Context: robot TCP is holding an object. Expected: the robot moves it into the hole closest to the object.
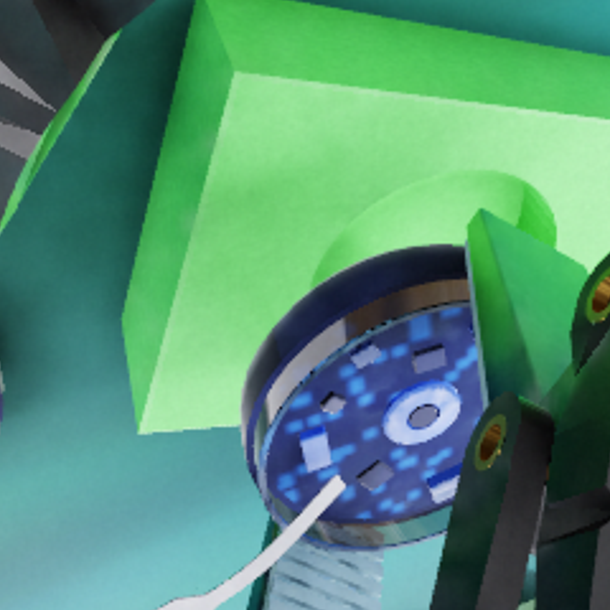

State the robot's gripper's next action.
Swing the object's tail end 5 degrees away from the camera, pivoting on its leading end. Shift the object 16.2 mm right and 22.4 mm away from the camera. Then guide it straight in.
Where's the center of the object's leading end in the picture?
x=398, y=359
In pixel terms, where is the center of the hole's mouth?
x=437, y=278
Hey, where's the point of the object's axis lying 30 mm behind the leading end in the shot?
x=450, y=478
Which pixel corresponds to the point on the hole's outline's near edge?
x=397, y=189
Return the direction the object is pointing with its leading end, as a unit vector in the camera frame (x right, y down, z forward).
[-0.35, -0.51, 0.79]
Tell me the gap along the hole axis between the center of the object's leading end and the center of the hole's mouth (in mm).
33.0 mm
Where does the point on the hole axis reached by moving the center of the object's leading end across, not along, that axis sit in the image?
x=493, y=377
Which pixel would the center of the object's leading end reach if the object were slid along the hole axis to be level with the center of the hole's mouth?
x=349, y=253
